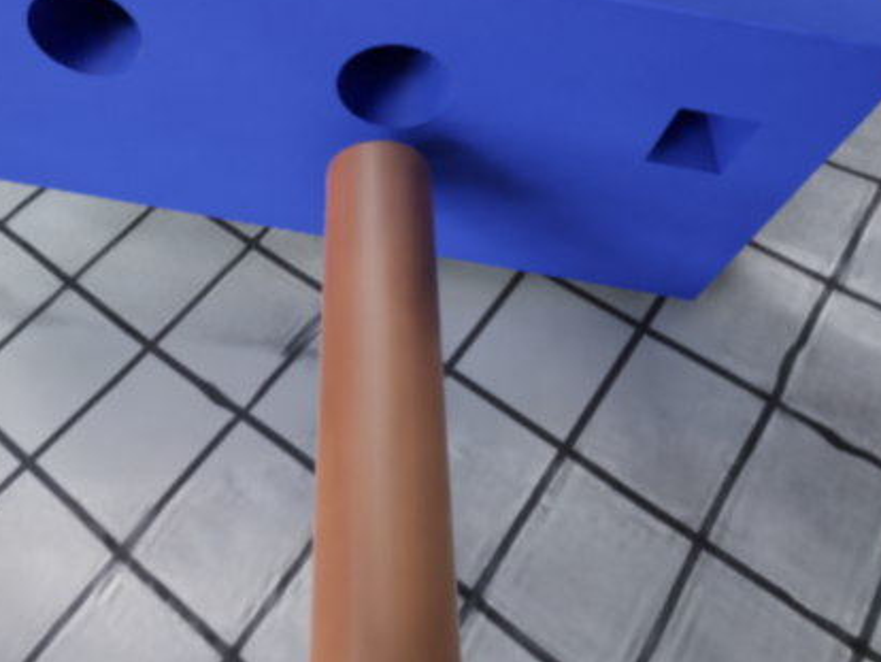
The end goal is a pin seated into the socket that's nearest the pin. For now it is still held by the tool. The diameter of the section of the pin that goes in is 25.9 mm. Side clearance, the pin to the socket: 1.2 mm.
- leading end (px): (378, 171)
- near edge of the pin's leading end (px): (380, 137)
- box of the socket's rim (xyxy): [336, 44, 453, 127]
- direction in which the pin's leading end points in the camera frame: [0.05, -0.76, 0.65]
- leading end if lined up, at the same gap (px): (392, 124)
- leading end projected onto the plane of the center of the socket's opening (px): (381, 136)

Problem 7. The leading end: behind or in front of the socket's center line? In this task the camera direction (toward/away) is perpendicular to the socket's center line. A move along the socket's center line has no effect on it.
behind

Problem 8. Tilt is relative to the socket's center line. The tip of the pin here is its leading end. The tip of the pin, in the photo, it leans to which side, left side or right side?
left

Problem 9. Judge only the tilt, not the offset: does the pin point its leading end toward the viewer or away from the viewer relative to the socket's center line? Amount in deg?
0°
